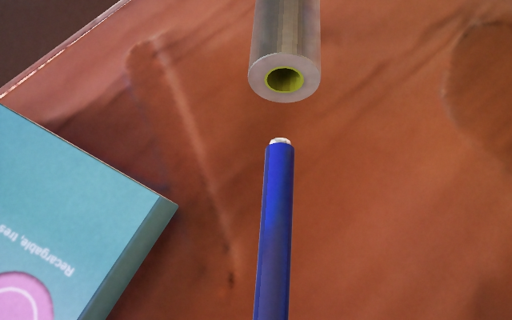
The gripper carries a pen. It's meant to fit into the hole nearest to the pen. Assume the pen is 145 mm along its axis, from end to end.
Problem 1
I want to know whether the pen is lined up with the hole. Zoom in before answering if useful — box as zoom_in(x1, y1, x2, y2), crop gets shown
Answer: zoom_in(150, 0, 460, 310)
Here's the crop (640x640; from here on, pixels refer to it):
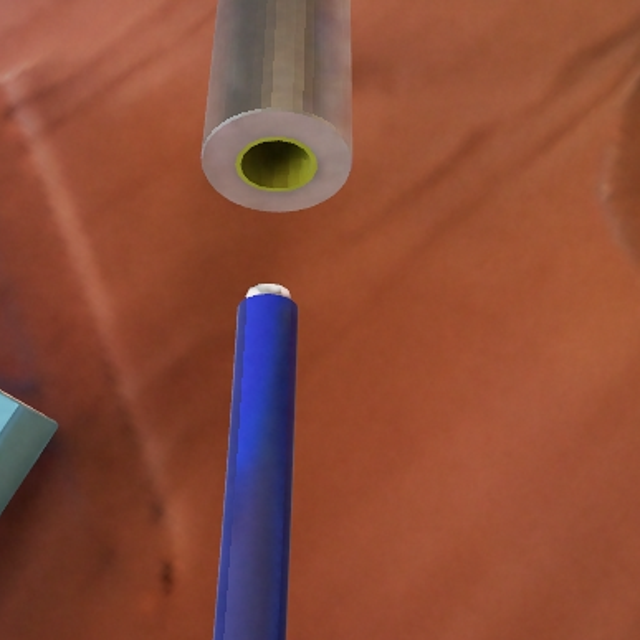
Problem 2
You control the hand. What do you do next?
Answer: Swing the pen's back end 3° toward the camera, pivoting on its leading end. Shift the pen 7.7 mm away from the camera. Then push it straight in.
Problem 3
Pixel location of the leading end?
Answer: [268, 294]
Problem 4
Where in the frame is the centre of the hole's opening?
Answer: [276, 165]
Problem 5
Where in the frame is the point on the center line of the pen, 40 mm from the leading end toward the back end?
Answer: [253, 552]
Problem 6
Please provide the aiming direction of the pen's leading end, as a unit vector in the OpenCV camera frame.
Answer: [0.08, -0.89, 0.45]
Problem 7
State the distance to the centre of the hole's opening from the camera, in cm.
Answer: 15.4 cm
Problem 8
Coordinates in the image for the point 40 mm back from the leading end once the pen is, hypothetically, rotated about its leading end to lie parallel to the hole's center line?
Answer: [256, 549]
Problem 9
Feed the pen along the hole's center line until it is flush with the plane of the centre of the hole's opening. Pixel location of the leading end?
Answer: [276, 136]
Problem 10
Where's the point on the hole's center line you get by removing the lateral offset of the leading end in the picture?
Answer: [268, 319]
